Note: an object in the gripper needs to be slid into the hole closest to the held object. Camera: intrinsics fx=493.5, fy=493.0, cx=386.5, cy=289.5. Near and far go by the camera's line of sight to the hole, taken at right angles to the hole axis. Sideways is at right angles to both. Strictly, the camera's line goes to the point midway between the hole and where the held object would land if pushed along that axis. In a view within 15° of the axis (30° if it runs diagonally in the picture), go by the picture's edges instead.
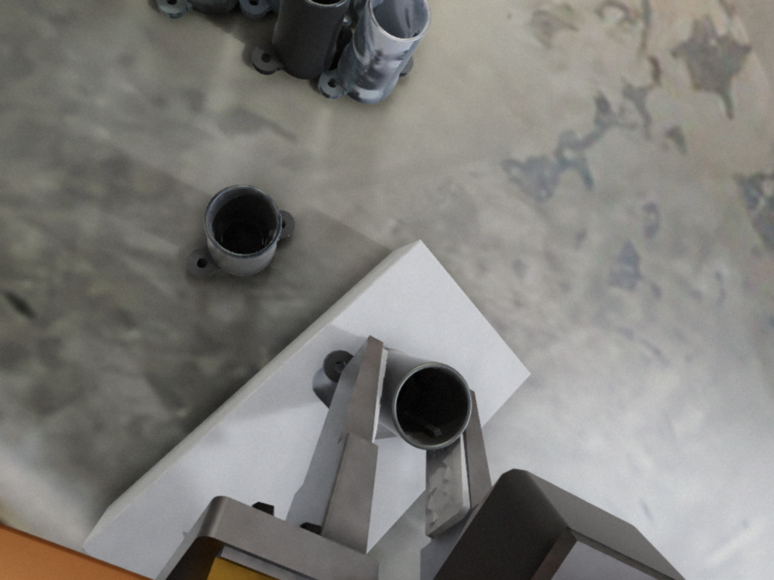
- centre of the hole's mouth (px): [376, 399]
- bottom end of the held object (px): [381, 383]
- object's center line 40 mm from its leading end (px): [426, 403]
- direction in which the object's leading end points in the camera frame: [-0.29, 0.06, 0.96]
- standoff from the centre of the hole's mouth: 0.5 mm
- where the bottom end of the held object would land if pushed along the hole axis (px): [381, 383]
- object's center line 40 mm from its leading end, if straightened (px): [426, 403]
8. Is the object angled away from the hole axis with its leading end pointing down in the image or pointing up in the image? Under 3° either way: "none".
none
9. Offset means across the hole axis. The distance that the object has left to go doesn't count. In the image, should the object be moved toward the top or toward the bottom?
Bottom
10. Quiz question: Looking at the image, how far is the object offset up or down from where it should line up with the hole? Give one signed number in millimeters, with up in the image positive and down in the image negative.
+5.6 mm
